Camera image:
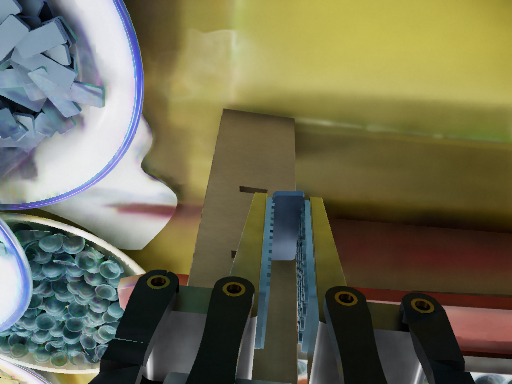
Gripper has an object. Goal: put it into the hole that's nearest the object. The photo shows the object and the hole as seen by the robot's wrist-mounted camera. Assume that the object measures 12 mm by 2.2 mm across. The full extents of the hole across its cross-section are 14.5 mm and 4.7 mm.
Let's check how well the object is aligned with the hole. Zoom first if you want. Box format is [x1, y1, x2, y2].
[190, 180, 370, 360]
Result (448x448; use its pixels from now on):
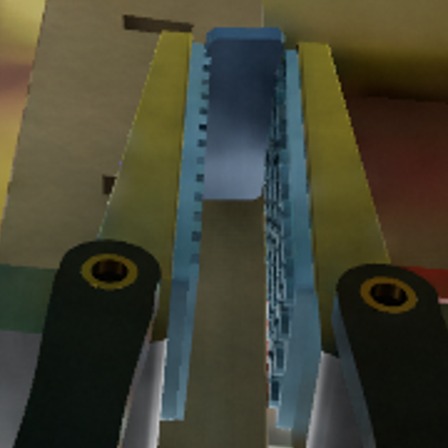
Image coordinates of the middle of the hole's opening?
(143, 189)
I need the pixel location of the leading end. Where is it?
(226, 196)
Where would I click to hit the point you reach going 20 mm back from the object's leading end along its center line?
(237, 104)
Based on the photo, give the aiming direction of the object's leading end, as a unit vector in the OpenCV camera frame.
[-0.06, 0.80, 0.60]
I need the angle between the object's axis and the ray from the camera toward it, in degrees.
46
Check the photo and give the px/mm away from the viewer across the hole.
4.1
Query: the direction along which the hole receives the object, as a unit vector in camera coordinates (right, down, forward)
[-0.13, 0.78, 0.62]
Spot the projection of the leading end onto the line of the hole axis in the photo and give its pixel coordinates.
(148, 158)
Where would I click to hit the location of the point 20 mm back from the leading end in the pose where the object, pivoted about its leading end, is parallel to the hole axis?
(246, 107)
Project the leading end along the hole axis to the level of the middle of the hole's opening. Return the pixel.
(219, 228)
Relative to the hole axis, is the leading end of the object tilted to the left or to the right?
right
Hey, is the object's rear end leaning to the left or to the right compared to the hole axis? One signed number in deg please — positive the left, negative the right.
4
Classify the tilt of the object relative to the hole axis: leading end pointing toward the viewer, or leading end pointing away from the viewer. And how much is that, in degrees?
1 degree toward
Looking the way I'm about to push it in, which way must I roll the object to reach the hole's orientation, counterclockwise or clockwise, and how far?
Clockwise, 7°.
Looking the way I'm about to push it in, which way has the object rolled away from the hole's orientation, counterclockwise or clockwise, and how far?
Counterclockwise, 7°.
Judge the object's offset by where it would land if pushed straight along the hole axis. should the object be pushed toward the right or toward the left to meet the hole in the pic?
toward the left
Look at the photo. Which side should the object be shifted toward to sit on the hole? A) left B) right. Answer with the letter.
A
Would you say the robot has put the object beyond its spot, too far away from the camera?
No
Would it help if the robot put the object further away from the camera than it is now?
Yes
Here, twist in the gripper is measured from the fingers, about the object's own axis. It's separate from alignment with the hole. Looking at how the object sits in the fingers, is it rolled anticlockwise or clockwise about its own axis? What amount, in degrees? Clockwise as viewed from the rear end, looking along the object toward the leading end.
8 degrees anticlockwise
